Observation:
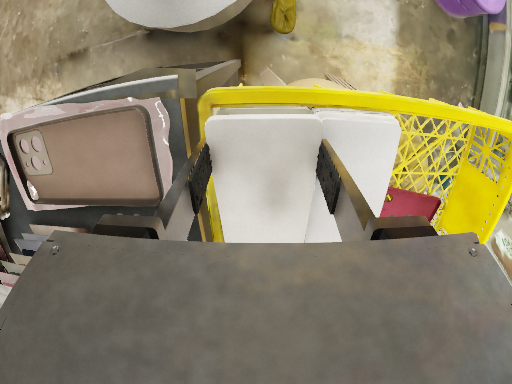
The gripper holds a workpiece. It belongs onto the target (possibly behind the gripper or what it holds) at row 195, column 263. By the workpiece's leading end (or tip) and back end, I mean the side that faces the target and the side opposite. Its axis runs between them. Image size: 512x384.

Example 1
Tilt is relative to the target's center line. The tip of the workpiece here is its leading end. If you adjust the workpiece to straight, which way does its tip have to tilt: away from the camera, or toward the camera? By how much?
Away from the camera, 11 degrees
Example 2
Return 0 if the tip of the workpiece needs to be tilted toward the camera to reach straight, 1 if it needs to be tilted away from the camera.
1
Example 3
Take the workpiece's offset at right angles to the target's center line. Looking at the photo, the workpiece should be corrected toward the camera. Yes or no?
No
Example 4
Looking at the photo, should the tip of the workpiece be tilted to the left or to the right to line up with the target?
To the left.
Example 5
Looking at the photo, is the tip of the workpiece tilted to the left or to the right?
To the right.
